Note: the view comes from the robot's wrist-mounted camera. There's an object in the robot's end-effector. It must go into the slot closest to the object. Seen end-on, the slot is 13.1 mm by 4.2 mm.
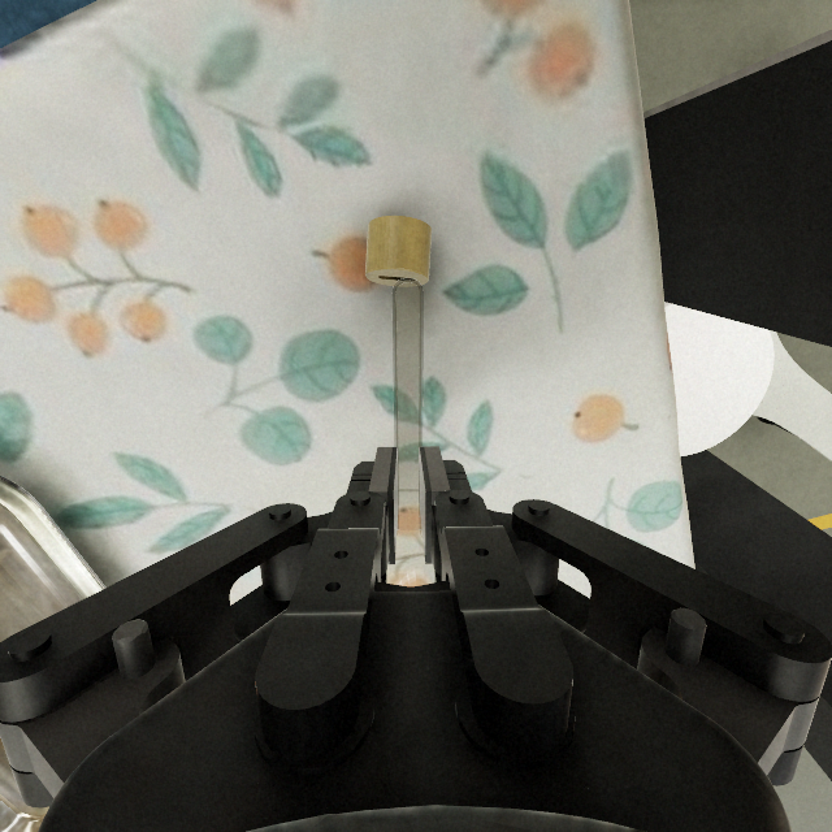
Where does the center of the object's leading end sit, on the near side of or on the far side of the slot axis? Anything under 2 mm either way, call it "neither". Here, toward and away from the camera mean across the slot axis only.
near side
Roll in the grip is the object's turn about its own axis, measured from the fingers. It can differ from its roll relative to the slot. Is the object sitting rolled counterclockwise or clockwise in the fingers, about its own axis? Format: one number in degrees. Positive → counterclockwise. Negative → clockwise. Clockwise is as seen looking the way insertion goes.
3.8
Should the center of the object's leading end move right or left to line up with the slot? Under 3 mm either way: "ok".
left
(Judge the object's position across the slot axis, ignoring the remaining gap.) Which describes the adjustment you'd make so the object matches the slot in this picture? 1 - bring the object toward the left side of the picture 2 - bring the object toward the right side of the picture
1
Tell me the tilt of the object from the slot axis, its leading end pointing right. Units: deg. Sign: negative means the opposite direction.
-3.7
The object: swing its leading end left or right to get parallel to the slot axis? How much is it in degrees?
3.7 degrees right
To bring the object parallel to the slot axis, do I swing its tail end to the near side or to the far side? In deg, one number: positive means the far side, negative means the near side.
1.4
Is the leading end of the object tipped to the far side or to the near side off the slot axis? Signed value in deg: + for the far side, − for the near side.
1.4
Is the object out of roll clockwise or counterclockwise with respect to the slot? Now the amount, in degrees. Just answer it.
7.3 degrees counterclockwise
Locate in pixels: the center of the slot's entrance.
[397, 278]
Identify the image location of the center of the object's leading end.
[407, 278]
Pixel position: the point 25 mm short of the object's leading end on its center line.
[408, 350]
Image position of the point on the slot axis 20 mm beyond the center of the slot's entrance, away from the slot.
[393, 335]
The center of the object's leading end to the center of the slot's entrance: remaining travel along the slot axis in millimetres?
1 mm
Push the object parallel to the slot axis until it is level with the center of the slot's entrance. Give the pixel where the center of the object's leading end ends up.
[407, 276]
